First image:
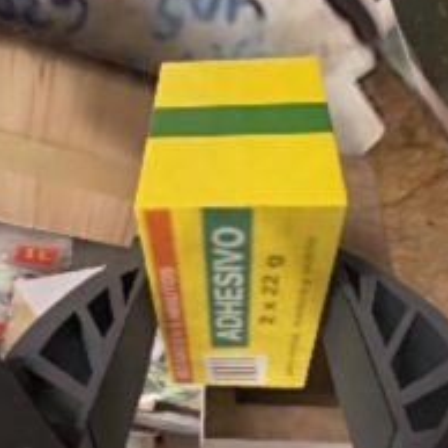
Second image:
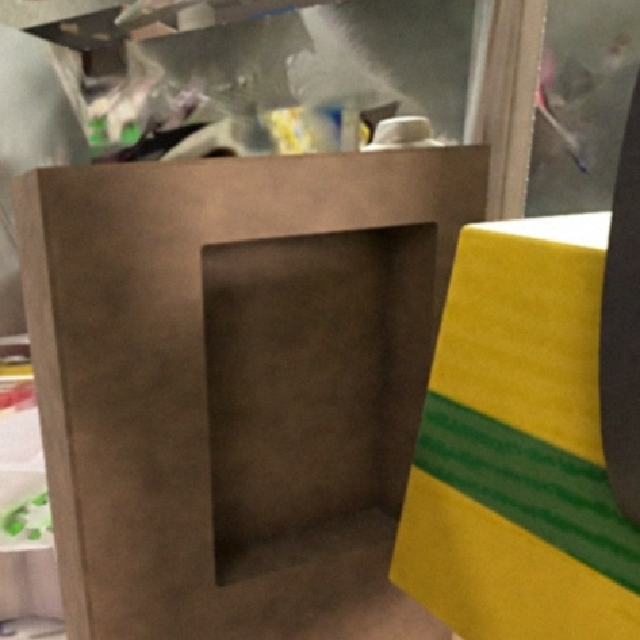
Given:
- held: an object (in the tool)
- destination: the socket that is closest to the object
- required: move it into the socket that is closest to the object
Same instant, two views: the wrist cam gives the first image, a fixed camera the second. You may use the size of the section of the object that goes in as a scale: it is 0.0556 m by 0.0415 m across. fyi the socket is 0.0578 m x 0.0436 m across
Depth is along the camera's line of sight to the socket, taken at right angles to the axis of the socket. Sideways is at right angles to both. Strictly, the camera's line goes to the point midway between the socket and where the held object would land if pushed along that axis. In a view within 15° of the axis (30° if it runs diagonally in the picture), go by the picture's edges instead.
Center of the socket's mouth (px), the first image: [291, 329]
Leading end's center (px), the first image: [237, 312]
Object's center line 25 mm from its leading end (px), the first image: [236, 267]
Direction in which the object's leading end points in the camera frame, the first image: [0.07, 0.64, 0.76]
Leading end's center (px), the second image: [512, 399]
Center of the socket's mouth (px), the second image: [325, 408]
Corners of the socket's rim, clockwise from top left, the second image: [199, 244], [438, 221], [419, 532], [215, 588]
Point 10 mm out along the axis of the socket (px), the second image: [363, 423]
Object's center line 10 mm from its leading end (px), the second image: [576, 424]
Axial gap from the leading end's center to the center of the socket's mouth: 16.7 mm
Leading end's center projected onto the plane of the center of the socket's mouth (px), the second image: [432, 377]
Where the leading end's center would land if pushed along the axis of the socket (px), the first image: [232, 331]

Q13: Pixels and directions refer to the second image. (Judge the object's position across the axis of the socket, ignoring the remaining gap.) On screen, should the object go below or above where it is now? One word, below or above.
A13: below

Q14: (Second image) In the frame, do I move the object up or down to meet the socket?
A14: down

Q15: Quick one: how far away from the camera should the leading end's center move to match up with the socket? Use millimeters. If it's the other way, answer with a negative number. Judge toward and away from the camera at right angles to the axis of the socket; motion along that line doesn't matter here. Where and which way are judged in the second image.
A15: -19.8

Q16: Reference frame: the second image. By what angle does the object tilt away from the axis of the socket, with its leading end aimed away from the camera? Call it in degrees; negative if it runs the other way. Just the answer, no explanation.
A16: -10

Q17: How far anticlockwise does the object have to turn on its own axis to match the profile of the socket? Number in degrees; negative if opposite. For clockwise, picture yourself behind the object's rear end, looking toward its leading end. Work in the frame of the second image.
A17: 1

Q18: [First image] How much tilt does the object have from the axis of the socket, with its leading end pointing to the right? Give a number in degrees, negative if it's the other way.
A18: 9

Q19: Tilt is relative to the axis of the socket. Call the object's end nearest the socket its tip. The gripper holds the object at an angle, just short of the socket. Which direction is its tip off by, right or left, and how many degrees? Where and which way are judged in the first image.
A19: Right, 9 degrees
